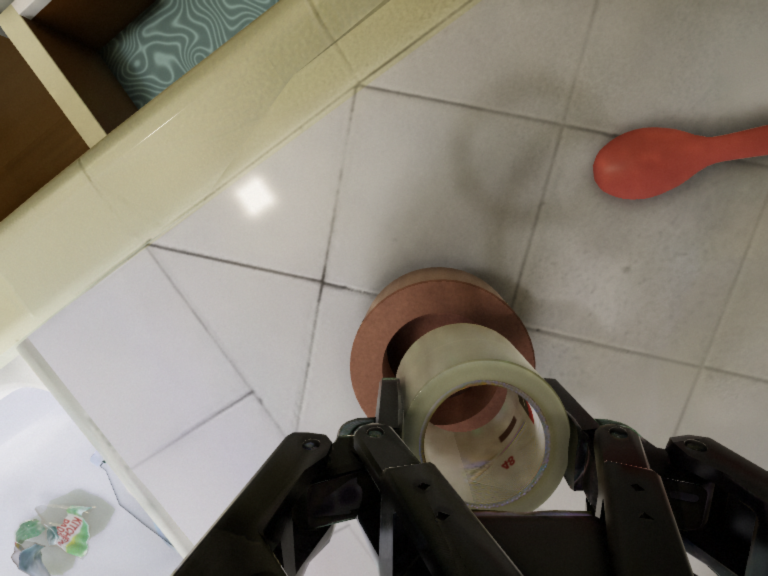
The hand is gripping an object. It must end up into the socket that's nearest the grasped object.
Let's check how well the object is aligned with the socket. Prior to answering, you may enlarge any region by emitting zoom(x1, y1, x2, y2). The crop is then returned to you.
zoom(310, 240, 610, 540)
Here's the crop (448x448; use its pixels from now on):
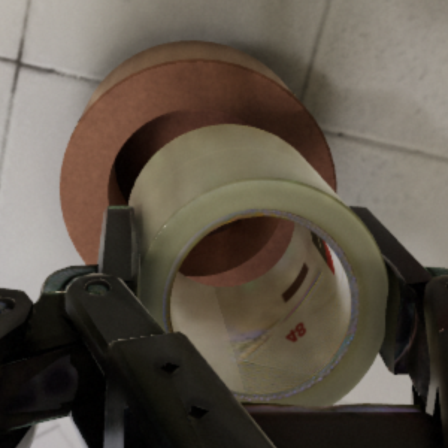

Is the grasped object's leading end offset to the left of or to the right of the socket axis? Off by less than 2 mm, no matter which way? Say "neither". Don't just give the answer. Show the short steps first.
Leading end at (225, 220), socket at (195, 194)
Gap along the axis ≈ 24.2 mm
Pushed straight in, it lands at (218, 189)
Its miss has a component of 23.2 px right
Scale that way ≈ 3.11 px/mm
Offset = 23.2 / 3.11 = 7.5 mm
Answer: right

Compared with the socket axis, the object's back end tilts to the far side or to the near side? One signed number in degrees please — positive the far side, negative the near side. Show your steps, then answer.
Leading end at (225, 220)
30 mm back along its center line: (244, 268)
If it were straight, that would be at (237, 273)
The difference has a component of 3.7 px to the near side
At about 3.88 px/mm, that's 3.7 / 3.88 = 1.0 mm
Its back end leans asin(1.0 / 30) = 2° that way, so its leading end points to the far side
Answer: -2

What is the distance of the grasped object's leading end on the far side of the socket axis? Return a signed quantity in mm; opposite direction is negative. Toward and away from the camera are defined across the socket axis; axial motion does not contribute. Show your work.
Leading end at (225, 220), socket at (195, 194)
Gap along the axis ≈ 24.2 mm
Pushed straight in, it lands at (218, 189)
Its miss has a component of 1.7 px to the near side
Scale that way ≈ 2.93 px/mm
Offset = 1.7 / 2.93 = 0.6 mm
Answer: -0.6
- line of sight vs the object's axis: 23°
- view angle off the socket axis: 22°
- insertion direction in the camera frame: [0.08, -0.19, 0.98]
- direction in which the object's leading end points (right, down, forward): [0.02, -0.14, 0.99]
